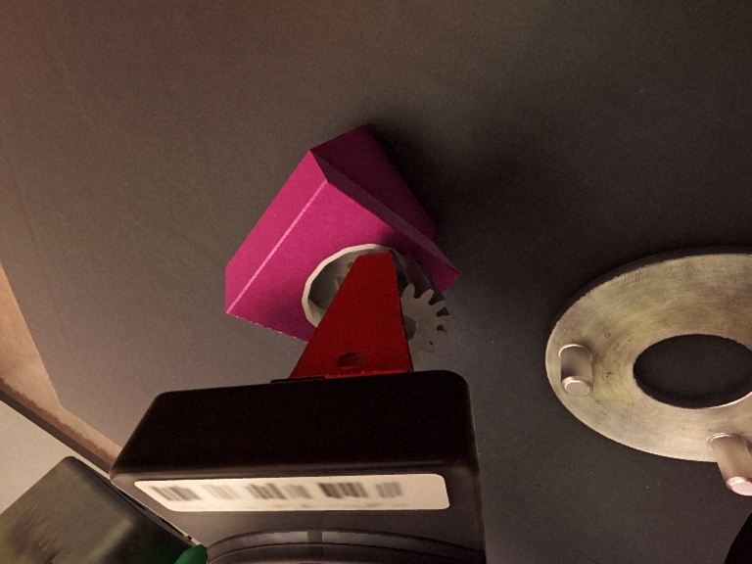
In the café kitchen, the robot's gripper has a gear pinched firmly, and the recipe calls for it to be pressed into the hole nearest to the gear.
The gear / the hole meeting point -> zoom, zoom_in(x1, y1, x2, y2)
zoom_in(250, 120, 520, 390)
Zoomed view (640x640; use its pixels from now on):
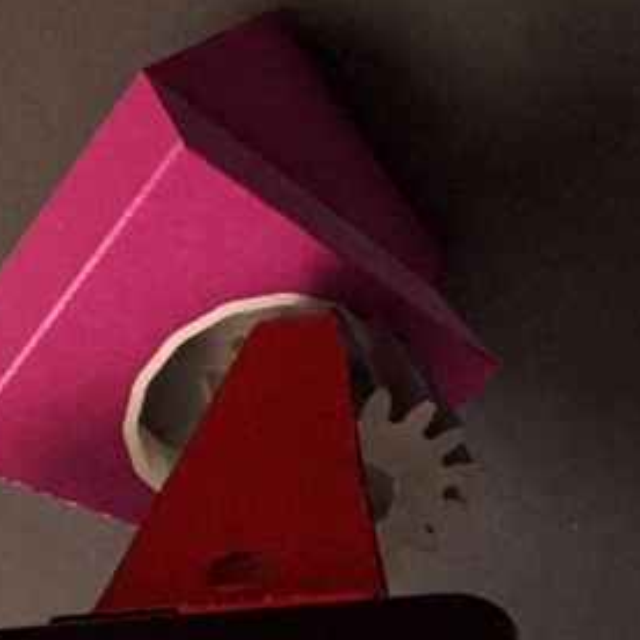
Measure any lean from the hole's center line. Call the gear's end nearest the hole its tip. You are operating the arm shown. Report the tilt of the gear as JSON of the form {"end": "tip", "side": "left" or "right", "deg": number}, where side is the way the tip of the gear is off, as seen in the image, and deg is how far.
{"end": "tip", "side": "right", "deg": 2}
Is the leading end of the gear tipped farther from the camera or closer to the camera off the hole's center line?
farther
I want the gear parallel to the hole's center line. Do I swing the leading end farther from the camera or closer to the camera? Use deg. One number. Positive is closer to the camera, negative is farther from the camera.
4
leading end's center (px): (308, 410)
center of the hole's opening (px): (262, 413)
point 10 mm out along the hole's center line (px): (278, 448)
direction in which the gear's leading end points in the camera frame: [-0.25, -0.54, 0.80]
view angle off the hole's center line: 42°
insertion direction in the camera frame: [-0.31, -0.58, 0.75]
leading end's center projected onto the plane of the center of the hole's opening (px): (300, 395)
